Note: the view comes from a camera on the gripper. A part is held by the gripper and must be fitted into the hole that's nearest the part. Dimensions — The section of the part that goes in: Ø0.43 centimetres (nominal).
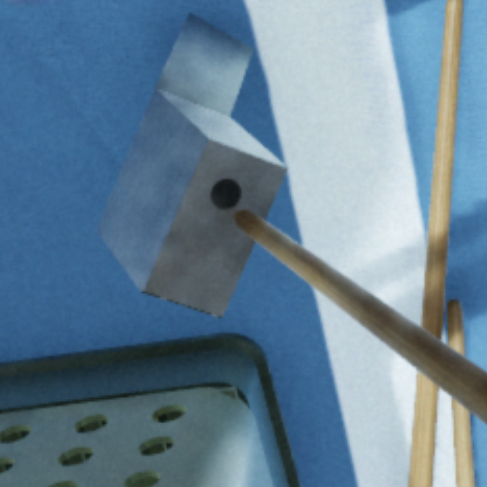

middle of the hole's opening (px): [225, 194]
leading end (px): [240, 216]
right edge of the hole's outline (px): [241, 192]
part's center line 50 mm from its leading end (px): [345, 293]
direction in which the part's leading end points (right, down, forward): [-0.38, -0.34, 0.86]
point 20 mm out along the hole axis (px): [259, 227]
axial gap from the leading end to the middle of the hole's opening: 2.4 mm
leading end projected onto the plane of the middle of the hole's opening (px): [236, 212]
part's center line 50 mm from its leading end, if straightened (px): [333, 311]
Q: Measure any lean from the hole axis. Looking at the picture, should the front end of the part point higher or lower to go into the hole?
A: higher
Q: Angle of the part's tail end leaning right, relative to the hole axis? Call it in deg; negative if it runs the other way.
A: 2
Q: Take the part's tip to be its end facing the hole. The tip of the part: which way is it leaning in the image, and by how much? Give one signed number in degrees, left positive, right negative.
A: 2°
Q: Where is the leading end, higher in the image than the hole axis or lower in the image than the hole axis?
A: lower
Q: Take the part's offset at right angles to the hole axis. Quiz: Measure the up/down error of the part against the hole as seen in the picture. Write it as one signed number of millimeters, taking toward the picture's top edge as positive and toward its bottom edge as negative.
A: -3.7 mm
